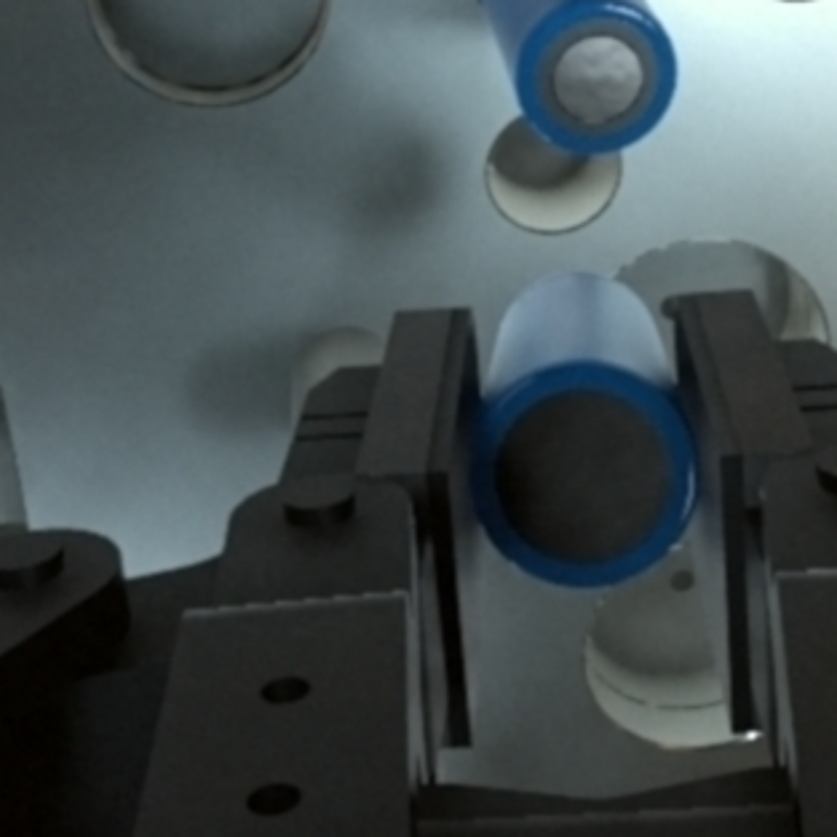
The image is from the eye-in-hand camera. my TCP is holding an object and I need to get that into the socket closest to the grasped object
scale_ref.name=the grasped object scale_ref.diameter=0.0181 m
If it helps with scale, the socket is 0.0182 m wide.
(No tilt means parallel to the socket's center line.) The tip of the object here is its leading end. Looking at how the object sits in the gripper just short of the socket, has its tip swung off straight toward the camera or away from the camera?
Its tip has swung 20.0° away from the camera.
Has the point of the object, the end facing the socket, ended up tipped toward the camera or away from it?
Away from it
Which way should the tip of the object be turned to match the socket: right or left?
Left
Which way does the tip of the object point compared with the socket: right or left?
Right
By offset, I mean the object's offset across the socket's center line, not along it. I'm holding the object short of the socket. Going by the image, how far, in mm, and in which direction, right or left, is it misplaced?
4.9 mm, left
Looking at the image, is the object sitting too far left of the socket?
Yes
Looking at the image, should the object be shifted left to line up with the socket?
No
